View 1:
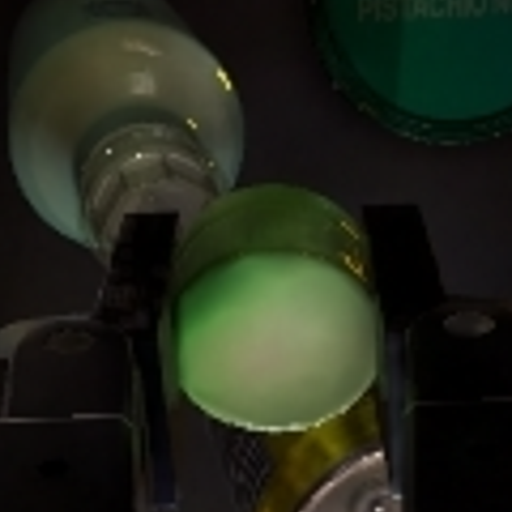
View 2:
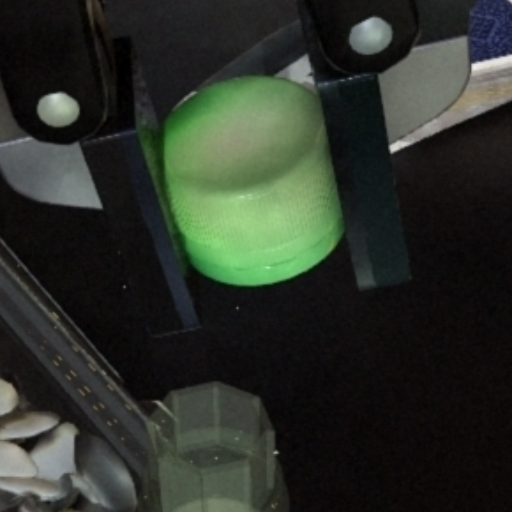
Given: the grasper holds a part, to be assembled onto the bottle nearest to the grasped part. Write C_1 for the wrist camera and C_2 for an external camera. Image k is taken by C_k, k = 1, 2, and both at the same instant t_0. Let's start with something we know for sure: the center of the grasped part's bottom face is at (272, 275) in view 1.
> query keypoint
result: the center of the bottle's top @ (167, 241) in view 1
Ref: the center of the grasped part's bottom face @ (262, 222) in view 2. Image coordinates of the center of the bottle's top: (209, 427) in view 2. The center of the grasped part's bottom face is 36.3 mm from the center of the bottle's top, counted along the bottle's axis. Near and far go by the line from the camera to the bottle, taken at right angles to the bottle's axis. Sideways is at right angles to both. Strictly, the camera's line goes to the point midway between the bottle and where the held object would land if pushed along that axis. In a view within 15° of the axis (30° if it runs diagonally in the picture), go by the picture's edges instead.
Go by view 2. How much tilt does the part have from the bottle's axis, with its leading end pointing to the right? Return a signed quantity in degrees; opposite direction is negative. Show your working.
Leading end at (262, 222)
10 mm back along its center line: (250, 172)
If it were straight, that would be at (262, 166)
The difference has a component of 12.7 px to the left
At about 7.12 px/mm, that's 12.7 / 7.12 = 1.8 mm
Its rear end leans asin(1.8 / 10) = 10° that way, so its leading end points to the right
Answer: 10
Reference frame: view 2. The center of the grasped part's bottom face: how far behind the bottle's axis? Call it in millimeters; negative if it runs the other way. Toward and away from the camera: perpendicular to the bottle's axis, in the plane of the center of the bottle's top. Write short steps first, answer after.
View 2: leading end at (262, 222), bottle at (209, 427)
View 1: leading end at (272, 275), bottle at (167, 241)
Let g be the gap along the axis, d the offset away from view 2's camera, and s the offset to the right in view 2
s ≈ 8.9 mm
In view 2 it looks 29.5 mm out along the axis: 0.68 g + 0.73 d - 0.02 s = 29.5
In view 1 it looks 8.7 mm out along the axis: 0.33 g - 0.89 d + 0.31 s = 8.7
Solving: g = 36.3 mm, d = 6.8 mm
Answer: 6.8
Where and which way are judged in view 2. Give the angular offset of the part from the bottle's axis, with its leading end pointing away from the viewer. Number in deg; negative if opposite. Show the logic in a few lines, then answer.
If it were straight, the part would be seen about 52° from end-on
It's seen about 46° from end-on
Its rear end leans 52 - 46 = 6° toward the viewer, so its leading end points away from the viewer
Answer: 6
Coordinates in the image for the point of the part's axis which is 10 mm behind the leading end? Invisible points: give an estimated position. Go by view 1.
(274, 312)
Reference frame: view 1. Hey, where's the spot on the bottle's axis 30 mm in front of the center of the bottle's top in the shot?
(195, 312)
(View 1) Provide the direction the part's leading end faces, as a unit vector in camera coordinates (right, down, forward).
[-0.07, -0.21, 0.97]
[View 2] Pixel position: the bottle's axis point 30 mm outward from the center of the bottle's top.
(203, 286)
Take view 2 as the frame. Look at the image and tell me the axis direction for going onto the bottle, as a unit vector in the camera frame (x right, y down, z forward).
[0.07, 0.74, 0.67]
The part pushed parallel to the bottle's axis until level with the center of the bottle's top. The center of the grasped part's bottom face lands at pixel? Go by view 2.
(263, 395)
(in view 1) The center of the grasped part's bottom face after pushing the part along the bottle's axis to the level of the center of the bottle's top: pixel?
(225, 196)
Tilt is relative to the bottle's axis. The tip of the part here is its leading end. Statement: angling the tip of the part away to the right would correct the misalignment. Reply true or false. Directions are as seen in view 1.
false
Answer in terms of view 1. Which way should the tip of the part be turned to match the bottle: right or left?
Left
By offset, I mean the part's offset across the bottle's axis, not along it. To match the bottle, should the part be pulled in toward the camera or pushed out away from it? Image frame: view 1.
Pushed out
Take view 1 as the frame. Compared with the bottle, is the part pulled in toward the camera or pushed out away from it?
Pulled in
